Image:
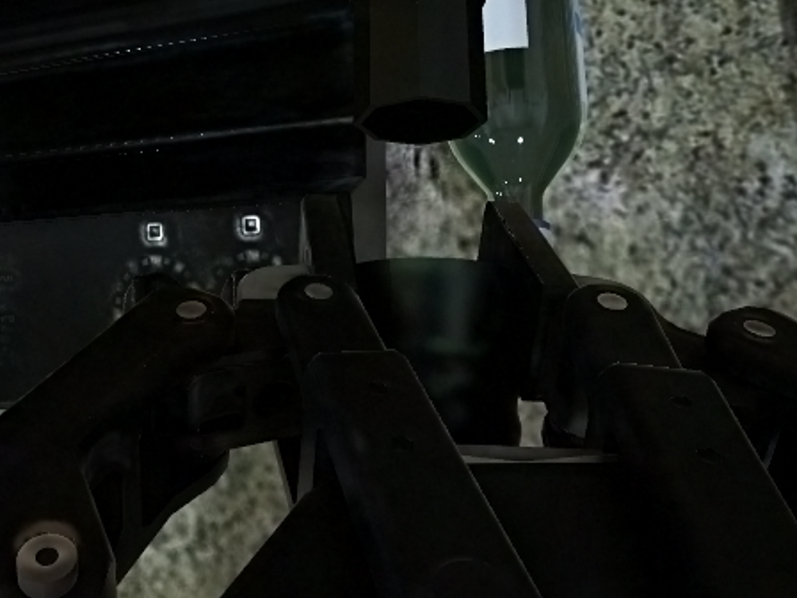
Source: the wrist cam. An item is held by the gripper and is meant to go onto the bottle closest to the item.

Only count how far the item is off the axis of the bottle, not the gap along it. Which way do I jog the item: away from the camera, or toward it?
away
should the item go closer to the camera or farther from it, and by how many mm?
farther from the camera, 2 mm
